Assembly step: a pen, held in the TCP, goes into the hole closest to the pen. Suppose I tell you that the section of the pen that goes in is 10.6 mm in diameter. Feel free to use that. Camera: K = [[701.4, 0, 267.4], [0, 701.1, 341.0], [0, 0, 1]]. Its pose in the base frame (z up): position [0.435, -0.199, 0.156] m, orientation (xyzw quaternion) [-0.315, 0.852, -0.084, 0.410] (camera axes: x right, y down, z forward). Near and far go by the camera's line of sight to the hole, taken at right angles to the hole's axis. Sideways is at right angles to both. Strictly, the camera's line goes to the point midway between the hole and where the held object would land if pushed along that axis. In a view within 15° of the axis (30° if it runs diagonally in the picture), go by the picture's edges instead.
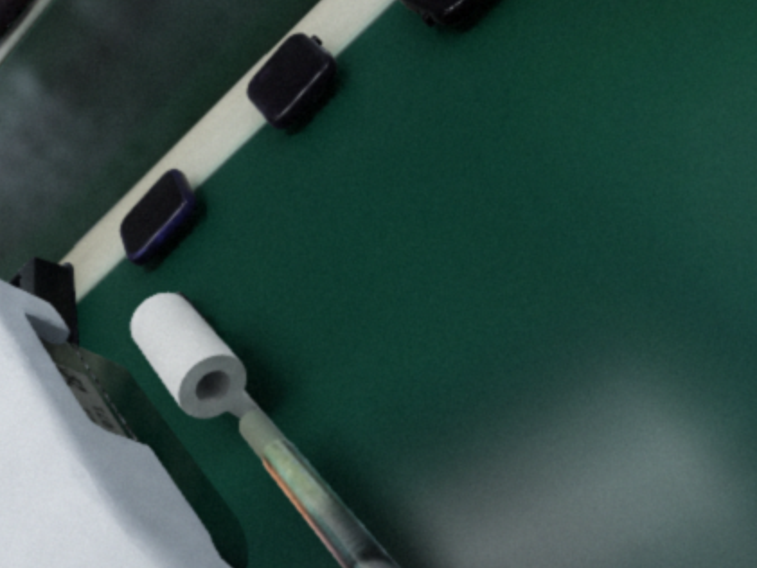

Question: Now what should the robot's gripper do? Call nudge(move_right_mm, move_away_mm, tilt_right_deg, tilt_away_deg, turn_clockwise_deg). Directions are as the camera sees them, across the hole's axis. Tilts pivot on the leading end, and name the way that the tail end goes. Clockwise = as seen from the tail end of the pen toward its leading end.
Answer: nudge(-2.6, -4.0, 0, 0, 0)
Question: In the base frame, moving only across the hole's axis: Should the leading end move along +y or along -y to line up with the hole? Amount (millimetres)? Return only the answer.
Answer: 1.3 mm +y
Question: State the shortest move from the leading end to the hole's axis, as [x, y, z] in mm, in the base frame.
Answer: [0.0, 1.3, 4.6]
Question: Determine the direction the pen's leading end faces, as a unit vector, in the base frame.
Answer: [1.00, 0.00, 0.00]
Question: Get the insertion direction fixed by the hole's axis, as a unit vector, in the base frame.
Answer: [1.00, 0.00, 0.00]
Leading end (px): (251, 421)
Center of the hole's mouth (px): (213, 387)
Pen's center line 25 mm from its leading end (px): (290, 469)
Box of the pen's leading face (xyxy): [237, 408, 264, 434]
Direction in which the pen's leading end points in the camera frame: [-0.47, -0.47, 0.75]
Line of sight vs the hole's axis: 41°
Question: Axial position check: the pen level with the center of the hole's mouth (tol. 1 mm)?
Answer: No
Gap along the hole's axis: 19.7 mm
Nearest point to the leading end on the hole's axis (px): (239, 419)
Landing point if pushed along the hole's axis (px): (224, 389)
